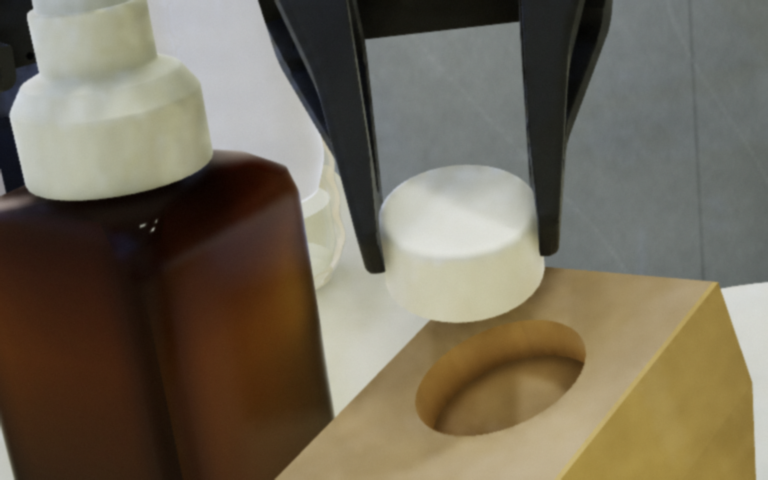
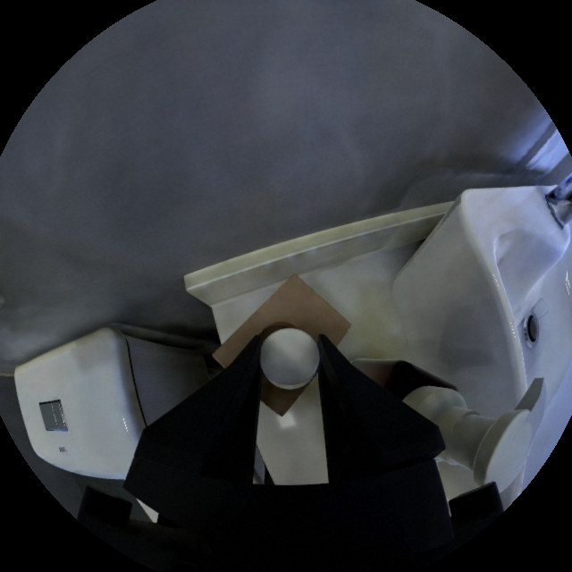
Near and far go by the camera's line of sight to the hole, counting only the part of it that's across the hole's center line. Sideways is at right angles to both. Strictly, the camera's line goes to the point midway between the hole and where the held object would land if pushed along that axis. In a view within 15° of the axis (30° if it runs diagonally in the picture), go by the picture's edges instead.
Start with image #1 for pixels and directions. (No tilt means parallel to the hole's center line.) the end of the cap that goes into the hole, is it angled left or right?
left
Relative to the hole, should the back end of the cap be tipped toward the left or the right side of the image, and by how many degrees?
Toward the left side, 14 degrees
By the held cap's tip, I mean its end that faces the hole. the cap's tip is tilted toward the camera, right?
no
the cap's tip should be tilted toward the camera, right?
yes
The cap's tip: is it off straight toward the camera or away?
Away, by 12°.
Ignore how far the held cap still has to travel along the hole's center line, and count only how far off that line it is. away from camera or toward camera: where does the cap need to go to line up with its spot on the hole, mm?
toward camera, 11.3 mm
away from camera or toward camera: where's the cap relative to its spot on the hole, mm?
away from camera, 11.3 mm
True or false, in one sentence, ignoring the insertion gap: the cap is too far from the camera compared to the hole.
True, it is too far from the camera.
